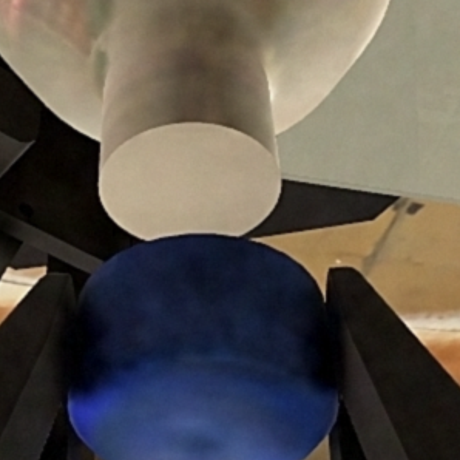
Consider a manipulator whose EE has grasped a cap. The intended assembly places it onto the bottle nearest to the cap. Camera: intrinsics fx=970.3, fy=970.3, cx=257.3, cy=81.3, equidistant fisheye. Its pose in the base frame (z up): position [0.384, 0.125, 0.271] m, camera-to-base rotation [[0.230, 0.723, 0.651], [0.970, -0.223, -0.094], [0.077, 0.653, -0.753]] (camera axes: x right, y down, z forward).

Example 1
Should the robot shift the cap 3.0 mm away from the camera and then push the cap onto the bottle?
Not yet. Tilt the cap's back end 5° away from the camera, pivoting on its leading end. Then make that move, and push it straight on.
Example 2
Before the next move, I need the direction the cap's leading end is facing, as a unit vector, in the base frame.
[0.09, 0.00, -1.00]
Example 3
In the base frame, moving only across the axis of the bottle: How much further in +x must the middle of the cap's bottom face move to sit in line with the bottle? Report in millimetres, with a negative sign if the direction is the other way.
+2.7
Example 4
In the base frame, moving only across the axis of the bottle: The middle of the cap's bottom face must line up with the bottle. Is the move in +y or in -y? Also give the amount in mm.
-y, 1.4 mm
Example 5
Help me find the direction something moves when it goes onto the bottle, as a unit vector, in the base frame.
[0.00, 0.00, -1.00]
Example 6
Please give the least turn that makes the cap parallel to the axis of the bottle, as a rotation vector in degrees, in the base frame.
[0, 5, 0]
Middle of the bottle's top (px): (190, 189)
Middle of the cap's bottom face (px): (201, 319)
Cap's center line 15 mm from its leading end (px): (203, 429)
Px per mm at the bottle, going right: 7.6
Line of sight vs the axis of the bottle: 47°
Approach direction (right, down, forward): [-0.08, -0.65, 0.75]
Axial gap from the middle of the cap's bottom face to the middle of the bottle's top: 23.1 mm
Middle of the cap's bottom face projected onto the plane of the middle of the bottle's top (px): (194, 173)
